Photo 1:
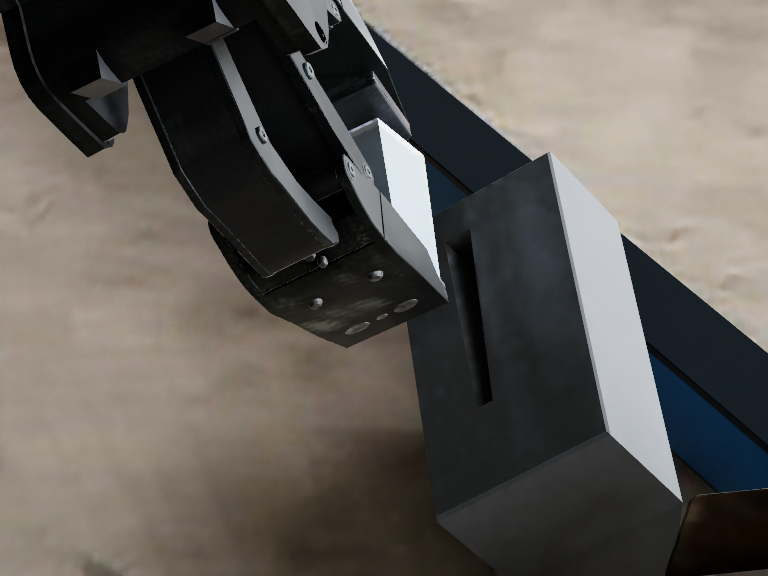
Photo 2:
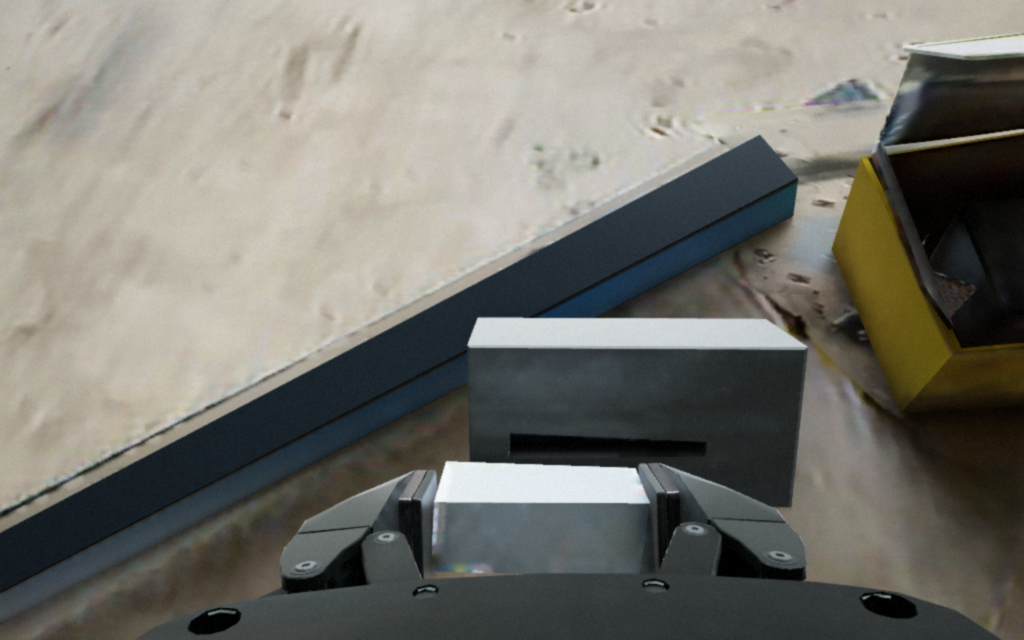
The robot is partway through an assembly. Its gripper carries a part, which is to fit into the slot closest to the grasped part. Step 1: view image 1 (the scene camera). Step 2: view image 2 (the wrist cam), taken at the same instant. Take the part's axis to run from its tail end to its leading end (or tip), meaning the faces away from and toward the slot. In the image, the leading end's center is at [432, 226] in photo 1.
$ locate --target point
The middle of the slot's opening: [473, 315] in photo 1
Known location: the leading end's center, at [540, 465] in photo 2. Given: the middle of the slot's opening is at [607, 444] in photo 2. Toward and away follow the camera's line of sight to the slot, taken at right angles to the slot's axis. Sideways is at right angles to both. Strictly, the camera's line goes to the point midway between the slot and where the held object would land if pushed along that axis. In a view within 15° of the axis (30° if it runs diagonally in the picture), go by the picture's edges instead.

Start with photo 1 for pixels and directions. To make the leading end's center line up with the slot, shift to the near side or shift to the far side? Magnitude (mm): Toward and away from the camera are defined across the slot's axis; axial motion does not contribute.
near side, 16 mm
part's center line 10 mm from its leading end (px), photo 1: [408, 203]
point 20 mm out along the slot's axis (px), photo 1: [426, 272]
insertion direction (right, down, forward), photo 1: [0.56, 0.51, 0.65]
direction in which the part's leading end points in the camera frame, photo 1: [0.57, 0.52, 0.64]
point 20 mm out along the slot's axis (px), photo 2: [615, 479]
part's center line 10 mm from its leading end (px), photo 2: [539, 484]
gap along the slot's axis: 15 mm
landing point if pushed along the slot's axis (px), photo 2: [539, 442]
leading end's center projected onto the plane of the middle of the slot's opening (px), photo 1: [465, 258]
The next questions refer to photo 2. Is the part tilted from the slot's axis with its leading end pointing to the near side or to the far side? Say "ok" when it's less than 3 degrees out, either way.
ok
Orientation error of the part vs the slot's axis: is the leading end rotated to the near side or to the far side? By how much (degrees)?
0 degrees
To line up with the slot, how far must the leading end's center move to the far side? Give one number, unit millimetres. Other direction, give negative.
+3
